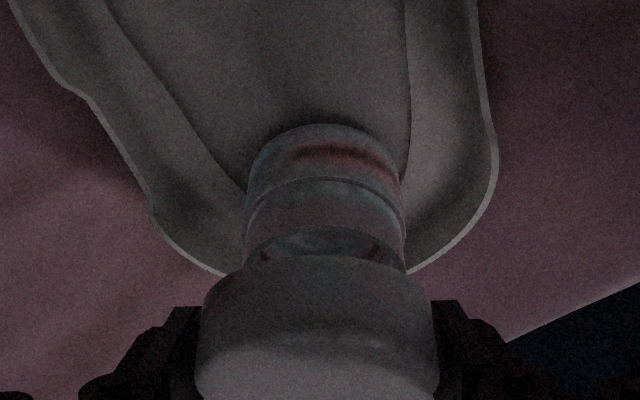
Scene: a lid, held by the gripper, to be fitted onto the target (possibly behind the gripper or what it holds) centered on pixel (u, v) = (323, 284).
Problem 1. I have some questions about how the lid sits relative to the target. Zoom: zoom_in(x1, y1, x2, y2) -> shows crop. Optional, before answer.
zoom_in(170, 90, 480, 400)
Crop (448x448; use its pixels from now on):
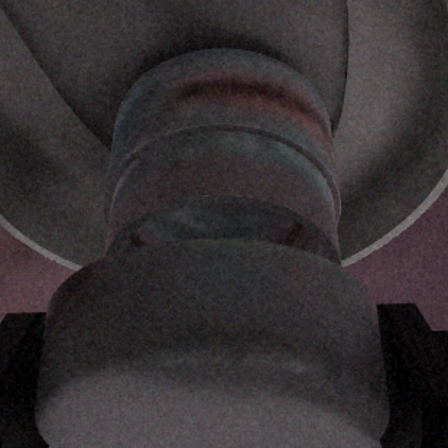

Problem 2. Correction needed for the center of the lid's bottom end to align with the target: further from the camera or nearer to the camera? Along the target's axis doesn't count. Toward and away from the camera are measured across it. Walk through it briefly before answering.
Leading end at (211,323), target at (221,280)
Gap along the axis ≈ 16.2 mm
Pushed straight on, it lands at (212,251)
Its miss has a component of 29.0 px nearer to the camera
Scale that way ≈ 3.5 px/mm
Offset = 29.0 / 3.5 = 8.3 mm
So: further

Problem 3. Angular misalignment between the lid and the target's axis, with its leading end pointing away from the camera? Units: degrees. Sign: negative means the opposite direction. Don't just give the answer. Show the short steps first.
If it were straight, the lid would be seen about 53° from end-on
It's seen about 63° from end-on
Its back end leans 63 - 53 = 10° further from the camera, so its leading end points nearer to the camera
So: -10

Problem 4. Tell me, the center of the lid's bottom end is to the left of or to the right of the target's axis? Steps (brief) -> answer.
Leading end at (211,323), target at (221,280)
Gap along the axis ≈ 16.2 mm
Pushed straight on, it lands at (212,251)
Its miss has a component of 9.3 px to the left
Scale that way ≈ 5.36 px/mm
Offset = 9.3 / 5.36 = 1.7 mm
So: left

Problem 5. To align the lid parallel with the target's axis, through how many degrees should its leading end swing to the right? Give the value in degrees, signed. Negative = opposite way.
+1
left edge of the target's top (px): (101,280)
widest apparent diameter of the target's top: 237 px
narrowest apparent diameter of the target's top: 154 px
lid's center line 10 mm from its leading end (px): (212,379)
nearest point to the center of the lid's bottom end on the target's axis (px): (221,352)
